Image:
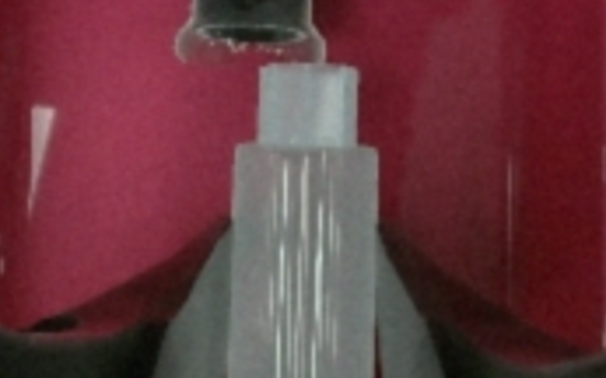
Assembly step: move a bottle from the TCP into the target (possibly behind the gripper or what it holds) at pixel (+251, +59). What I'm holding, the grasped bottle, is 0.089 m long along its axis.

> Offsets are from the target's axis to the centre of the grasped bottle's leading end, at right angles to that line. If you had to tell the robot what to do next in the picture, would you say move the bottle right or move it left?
I'd say move it left.
